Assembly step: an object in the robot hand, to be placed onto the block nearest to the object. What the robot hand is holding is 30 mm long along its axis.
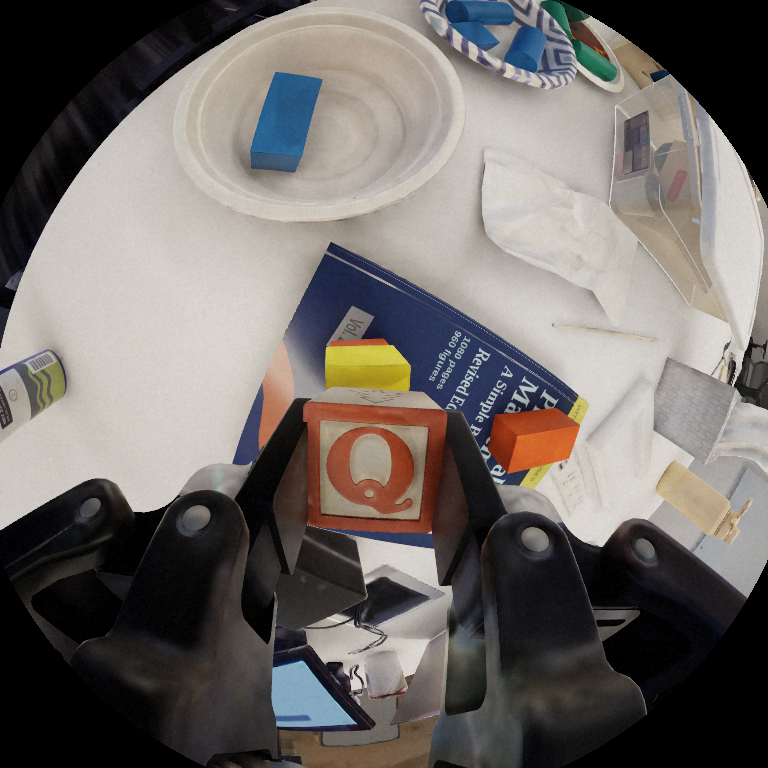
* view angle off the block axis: 26.9°
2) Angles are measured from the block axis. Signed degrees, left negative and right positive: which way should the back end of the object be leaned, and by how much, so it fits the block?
+5.7°
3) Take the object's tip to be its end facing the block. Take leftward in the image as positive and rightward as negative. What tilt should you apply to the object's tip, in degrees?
5.7°
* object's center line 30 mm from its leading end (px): (372, 473)
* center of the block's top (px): (368, 407)
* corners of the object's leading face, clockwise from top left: (329, 385), (427, 391), (418, 481), (327, 476)
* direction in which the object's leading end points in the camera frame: [-0.01, -0.09, 1.00]
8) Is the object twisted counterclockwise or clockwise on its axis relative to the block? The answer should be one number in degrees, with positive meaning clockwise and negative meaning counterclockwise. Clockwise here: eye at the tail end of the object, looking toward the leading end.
3.5
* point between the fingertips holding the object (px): (375, 435)
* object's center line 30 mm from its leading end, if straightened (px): (396, 503)
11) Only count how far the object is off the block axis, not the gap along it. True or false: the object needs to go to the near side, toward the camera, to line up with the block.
True
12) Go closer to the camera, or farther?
Closer.
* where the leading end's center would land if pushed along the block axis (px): (368, 413)
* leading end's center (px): (375, 436)
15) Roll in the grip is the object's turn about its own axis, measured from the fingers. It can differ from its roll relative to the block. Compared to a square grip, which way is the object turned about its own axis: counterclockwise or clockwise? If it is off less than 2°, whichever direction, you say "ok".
ok
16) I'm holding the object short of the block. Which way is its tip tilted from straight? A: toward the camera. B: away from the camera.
B
